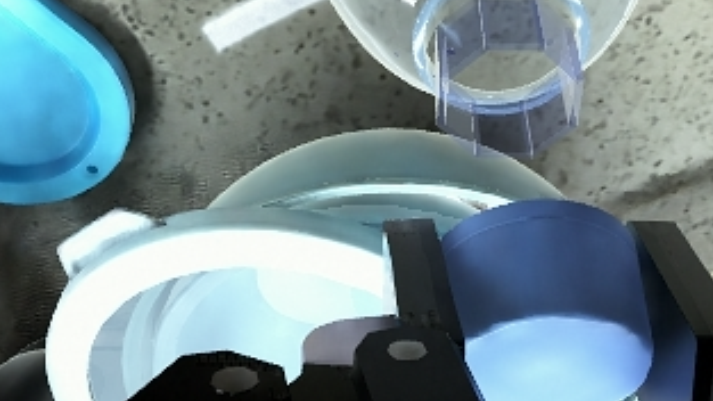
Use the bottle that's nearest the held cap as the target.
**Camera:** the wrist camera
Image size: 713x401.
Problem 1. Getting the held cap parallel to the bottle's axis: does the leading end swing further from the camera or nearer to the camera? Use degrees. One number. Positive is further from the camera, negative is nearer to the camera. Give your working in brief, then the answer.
Leading end at [531, 262]
10 mm back along its center line: [539, 320]
If it were straight, that would be at [539, 313]
The difference has a component of 8.2 px further from the camera
At about 4.86 px/mm, that's 8.2 / 4.86 = 1.7 mm
Its rear end leans asin(1.7 / 10) = 10° that way, so its leading end points nearer to the camera
So: 10
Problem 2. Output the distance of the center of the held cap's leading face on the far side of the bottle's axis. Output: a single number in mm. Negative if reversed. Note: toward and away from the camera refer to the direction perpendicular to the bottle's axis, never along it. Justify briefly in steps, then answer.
Leading end at [531, 262], bottle at [509, 103]
Gap along the axis ≈ 30.1 mm
Pushed straight on, it lands at [513, 135]
Its miss has a component of 32.3 px further from the camera
Scale that way ≈ 4.84 px/mm
Offset = 32.3 / 4.84 = 6.7 mm
So: 6.7
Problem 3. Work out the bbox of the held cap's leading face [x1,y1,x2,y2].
[429, 198, 636, 319]
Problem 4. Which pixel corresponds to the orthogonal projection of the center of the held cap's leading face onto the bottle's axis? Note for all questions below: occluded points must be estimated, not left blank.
[528, 229]
